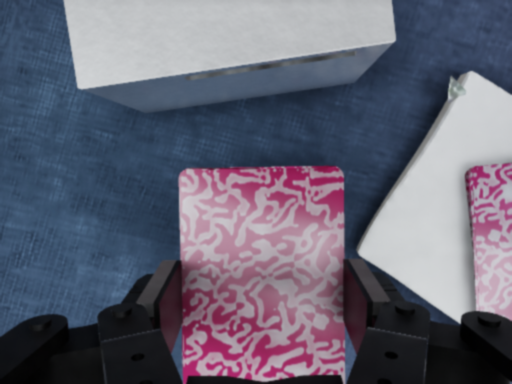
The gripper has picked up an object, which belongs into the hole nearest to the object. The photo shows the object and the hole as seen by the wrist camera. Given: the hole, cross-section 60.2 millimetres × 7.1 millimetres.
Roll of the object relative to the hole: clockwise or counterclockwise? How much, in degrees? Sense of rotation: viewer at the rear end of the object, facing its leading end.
Clockwise, 3°

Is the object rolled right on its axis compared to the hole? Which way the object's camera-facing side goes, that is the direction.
Yes
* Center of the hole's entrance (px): x=270, y=66
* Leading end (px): x=261, y=166
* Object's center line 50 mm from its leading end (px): x=262, y=306
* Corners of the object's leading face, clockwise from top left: x=180, y=167, x=182, y=167, x=339, y=165, x=341, y=165
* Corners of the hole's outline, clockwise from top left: x=183, y=76, x=358, y=50, x=354, y=55, x=187, y=80
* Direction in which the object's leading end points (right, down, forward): [-0.01, -1.00, -0.06]
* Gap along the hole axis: 34 mm
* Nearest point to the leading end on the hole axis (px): x=283, y=163
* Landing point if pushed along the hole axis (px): x=248, y=68
